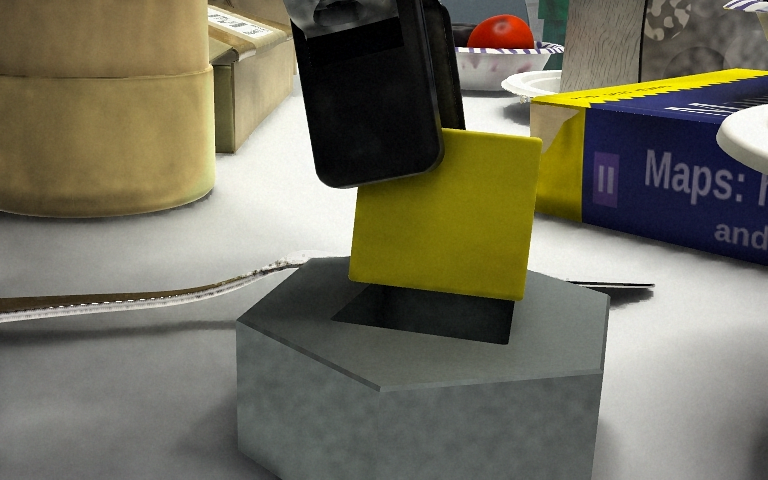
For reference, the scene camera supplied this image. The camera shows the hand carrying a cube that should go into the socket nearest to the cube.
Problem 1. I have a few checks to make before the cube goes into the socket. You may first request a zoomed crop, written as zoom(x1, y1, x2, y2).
zoom(210, 20, 620, 430)
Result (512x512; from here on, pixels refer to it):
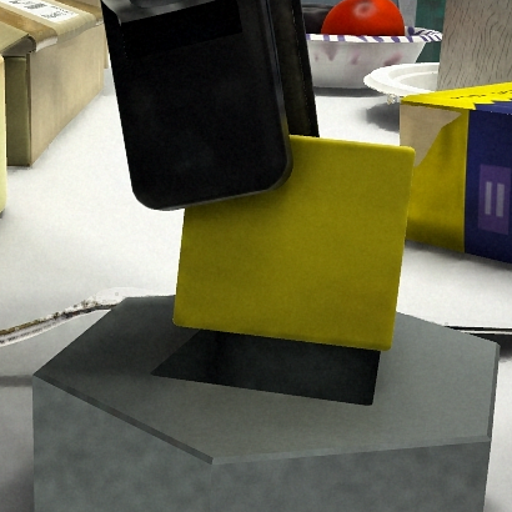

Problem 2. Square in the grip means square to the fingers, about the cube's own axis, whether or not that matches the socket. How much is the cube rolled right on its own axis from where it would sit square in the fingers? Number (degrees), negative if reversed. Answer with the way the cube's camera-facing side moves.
8

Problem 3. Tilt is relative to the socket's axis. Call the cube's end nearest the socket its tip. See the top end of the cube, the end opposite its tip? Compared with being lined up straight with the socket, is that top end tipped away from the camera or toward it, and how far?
Away from the camera, 12 degrees.

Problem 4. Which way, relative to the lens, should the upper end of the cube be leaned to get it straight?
Toward the lens

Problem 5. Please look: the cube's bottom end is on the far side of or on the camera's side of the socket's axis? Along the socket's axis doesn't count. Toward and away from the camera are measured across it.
far side

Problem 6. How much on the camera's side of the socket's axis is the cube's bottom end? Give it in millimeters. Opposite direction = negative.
-2.9
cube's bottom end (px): (284, 326)

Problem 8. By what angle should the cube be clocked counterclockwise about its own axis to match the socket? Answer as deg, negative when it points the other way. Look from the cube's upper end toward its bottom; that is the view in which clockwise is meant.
-9

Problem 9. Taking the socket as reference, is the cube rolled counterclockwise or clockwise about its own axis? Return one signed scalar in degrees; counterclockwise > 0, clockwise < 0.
9
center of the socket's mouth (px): (279, 355)
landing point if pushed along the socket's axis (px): (283, 349)
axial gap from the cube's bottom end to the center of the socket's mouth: 3.7 mm

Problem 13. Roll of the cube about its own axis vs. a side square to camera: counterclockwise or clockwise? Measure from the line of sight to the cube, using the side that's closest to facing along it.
clockwise

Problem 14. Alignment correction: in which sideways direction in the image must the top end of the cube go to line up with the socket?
Left

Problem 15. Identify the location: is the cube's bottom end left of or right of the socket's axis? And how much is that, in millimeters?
right, 0.6 mm
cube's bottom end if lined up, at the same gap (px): (280, 333)
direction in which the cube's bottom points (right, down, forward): [-0.11, 0.99, 0.09]
